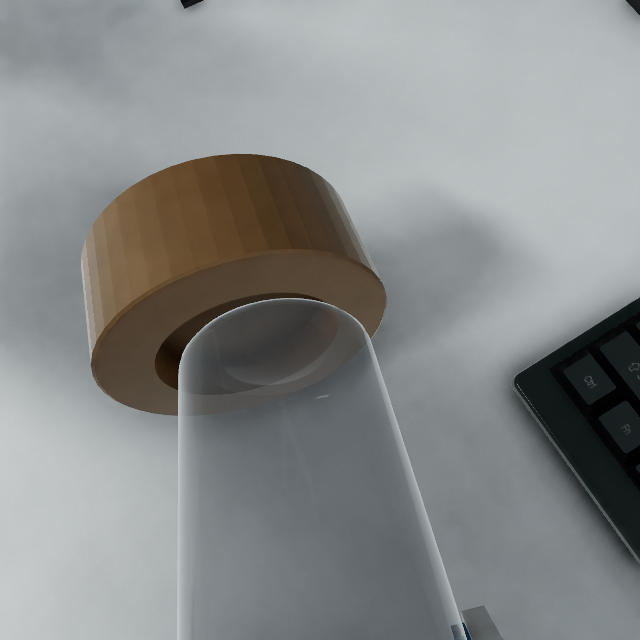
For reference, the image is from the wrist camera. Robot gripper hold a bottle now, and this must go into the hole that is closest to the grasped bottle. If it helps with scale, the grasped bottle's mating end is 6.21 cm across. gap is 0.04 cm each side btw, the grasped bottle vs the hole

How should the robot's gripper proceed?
Tilt the bottle's rear end 7.2° to the right and 8.6° away from the viewer, pivoting on its leading end. Move the bottle 8 mm to the left and 4 mm away from the viewer. Then push it straight in.
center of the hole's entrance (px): (251, 350)
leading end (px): (276, 354)
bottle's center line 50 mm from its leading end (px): (300, 505)
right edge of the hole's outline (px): (338, 323)
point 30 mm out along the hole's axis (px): (274, 431)
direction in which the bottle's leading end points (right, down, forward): [-0.18, -0.76, 0.63]
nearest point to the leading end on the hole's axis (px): (255, 366)
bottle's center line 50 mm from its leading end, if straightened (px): (324, 506)
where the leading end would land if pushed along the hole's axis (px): (271, 338)
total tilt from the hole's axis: 11.2°
